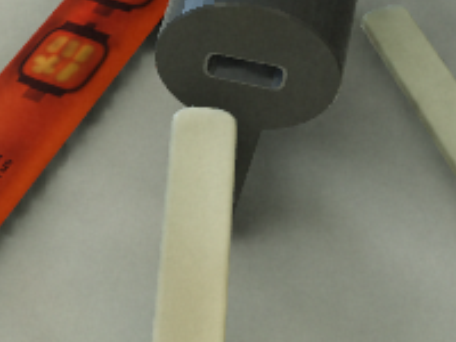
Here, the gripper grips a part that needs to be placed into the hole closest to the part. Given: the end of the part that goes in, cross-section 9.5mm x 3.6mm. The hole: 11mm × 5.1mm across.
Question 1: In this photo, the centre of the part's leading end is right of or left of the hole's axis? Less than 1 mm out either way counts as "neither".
left
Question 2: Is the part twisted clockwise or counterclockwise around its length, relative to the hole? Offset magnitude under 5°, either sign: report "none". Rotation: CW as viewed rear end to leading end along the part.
none
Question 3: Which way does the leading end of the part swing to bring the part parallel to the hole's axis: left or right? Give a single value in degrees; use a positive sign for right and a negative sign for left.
9.3
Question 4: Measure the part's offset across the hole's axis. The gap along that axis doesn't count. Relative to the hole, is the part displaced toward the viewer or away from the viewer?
Away from the viewer
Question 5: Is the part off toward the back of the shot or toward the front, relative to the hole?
Toward the back
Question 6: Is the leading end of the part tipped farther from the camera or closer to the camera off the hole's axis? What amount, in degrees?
closer, 12.3°
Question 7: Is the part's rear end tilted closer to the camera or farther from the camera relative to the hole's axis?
farther
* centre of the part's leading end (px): [204, 110]
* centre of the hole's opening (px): [244, 71]
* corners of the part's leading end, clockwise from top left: [174, 103], [236, 108], [234, 118], [173, 113]
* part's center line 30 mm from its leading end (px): [190, 306]
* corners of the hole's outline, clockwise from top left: [209, 52], [284, 67], [279, 90], [205, 74]
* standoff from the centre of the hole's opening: 8.0 mm
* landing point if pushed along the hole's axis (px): [215, 71]
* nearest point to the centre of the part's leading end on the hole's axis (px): [234, 111]
